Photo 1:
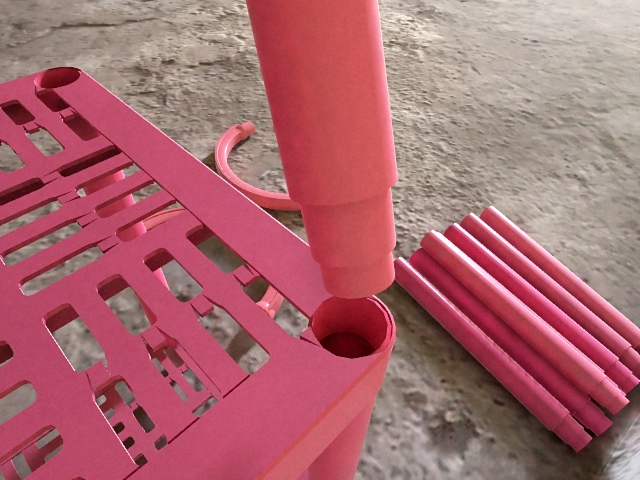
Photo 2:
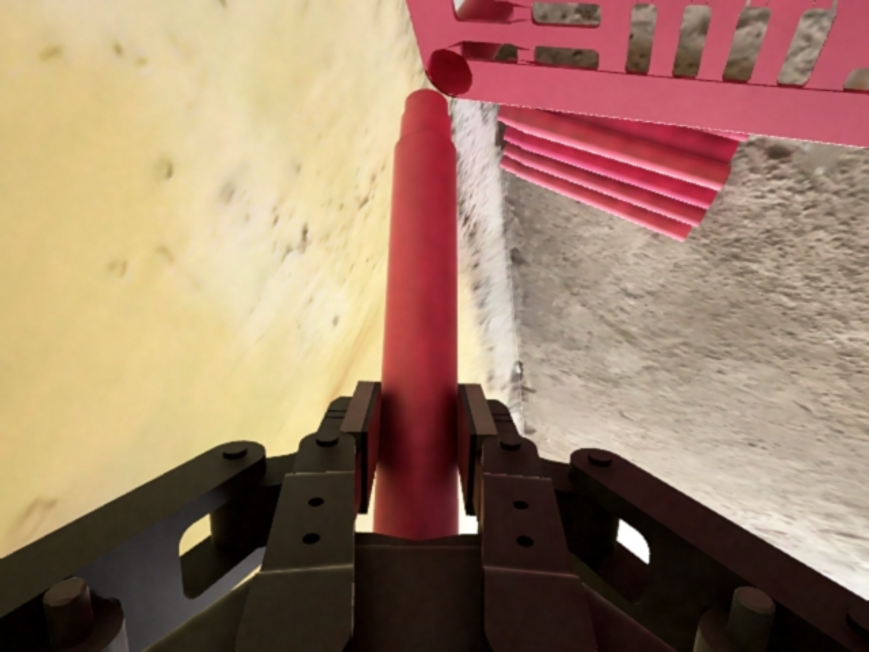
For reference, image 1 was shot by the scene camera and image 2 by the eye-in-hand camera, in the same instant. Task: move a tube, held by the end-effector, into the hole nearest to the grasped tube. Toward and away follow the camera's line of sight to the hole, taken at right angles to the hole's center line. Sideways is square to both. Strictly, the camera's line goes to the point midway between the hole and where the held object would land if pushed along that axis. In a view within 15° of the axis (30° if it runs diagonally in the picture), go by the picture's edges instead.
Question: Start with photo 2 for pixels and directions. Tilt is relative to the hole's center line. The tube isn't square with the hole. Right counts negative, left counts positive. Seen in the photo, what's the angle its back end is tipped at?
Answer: -23°
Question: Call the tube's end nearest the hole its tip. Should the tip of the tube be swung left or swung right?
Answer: It should be swung right.
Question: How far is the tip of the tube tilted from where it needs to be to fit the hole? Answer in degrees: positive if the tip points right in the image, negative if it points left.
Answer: -23°
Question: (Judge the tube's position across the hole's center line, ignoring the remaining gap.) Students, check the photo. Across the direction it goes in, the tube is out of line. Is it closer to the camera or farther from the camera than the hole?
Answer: Farther
